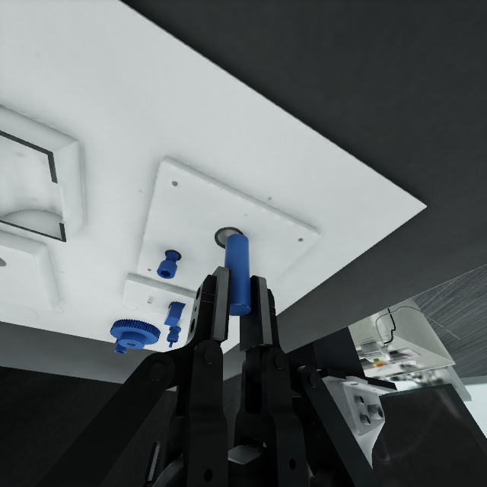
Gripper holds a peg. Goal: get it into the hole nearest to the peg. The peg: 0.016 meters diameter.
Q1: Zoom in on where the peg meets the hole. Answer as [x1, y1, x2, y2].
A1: [150, 190, 280, 320]
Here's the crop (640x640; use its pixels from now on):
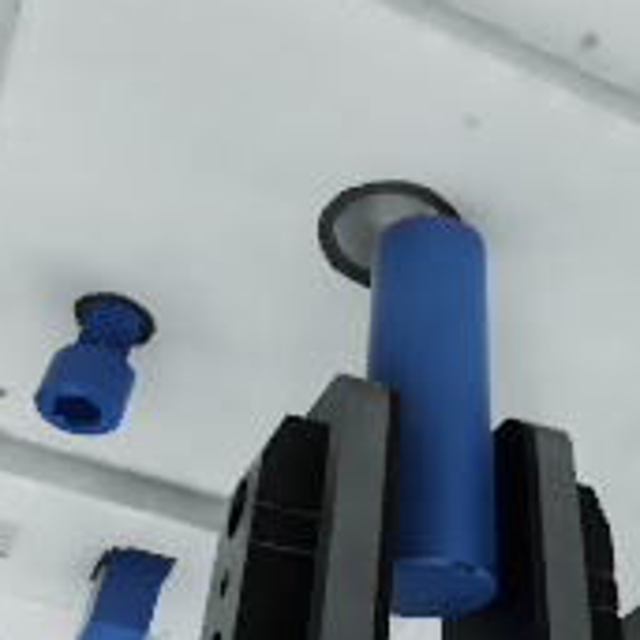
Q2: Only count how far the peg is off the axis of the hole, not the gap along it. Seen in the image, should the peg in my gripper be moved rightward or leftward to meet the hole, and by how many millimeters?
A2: Leftward, 5.7 mm
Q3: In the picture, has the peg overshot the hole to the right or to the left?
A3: It has overshot to the right.
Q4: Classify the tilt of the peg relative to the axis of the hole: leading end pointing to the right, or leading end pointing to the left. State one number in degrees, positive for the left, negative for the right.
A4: 3
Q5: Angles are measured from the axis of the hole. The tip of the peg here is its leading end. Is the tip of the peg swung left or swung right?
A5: It's swung left.
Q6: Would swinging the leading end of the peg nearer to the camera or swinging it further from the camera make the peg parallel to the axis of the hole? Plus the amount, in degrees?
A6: 5° further
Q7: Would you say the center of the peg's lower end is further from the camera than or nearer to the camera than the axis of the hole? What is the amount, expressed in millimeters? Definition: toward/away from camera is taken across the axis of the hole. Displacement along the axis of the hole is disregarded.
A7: 2.0 mm nearer
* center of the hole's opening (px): (392, 238)
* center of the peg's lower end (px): (430, 250)
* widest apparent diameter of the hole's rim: 118 px
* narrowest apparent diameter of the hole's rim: 86 px
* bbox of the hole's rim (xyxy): [333, 193, 450, 280]
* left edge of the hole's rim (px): (333, 232)
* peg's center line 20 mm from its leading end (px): (428, 366)
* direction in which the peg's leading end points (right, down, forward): [0.00, -0.76, 0.65]
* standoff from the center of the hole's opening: 3.8 mm
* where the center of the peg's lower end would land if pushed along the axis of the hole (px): (432, 232)
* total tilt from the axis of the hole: 6°
